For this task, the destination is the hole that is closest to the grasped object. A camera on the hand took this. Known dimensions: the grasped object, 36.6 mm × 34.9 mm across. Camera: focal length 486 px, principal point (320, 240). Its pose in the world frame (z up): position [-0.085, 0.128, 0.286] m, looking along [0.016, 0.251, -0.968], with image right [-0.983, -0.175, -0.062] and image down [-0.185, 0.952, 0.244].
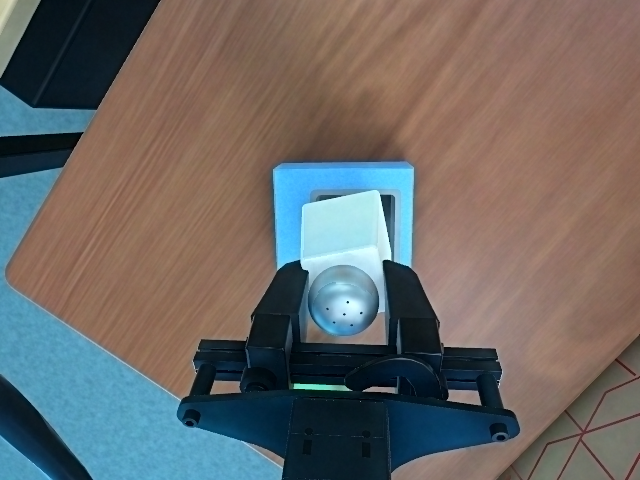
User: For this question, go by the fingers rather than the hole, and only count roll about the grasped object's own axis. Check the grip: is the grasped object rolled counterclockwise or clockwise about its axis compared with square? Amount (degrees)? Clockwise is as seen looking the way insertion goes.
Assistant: counterclockwise, 12 degrees

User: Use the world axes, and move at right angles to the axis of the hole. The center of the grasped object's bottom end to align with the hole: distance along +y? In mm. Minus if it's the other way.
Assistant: 6

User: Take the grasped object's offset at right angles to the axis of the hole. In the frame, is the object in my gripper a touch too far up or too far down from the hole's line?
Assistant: up

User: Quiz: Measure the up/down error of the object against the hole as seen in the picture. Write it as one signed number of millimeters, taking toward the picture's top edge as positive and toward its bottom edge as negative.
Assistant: +6 mm

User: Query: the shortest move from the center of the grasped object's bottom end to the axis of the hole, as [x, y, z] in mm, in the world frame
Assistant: [-5.2, 5.5, 0.0]

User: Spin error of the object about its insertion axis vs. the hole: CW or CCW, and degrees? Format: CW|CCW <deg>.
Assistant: CCW 12

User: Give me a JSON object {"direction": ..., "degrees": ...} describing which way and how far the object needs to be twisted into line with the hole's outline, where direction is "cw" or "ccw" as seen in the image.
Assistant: {"direction": "cw", "degrees": 12}

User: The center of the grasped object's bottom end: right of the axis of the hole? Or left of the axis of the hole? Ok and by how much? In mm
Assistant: left, 4 mm

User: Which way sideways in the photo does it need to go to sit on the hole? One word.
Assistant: right

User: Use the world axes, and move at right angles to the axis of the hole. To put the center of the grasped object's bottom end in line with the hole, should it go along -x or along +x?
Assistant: -x

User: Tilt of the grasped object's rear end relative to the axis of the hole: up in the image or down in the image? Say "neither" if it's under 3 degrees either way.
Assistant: down

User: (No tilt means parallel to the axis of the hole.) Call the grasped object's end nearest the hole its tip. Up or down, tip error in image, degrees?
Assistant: Up 10°

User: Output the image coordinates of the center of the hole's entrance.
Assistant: (355, 231)

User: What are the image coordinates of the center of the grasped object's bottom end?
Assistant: (347, 230)

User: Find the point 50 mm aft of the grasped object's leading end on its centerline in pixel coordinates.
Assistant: (346, 280)

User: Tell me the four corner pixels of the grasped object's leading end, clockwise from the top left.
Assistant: (301, 204), (378, 188), (391, 255), (318, 268)

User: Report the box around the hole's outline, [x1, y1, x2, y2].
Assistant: [315, 194, 395, 267]

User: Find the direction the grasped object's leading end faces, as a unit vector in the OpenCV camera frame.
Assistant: [0.06, -0.41, 0.91]

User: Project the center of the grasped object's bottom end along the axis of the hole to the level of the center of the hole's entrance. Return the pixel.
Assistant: (347, 219)

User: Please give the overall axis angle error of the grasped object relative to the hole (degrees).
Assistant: 10 degrees
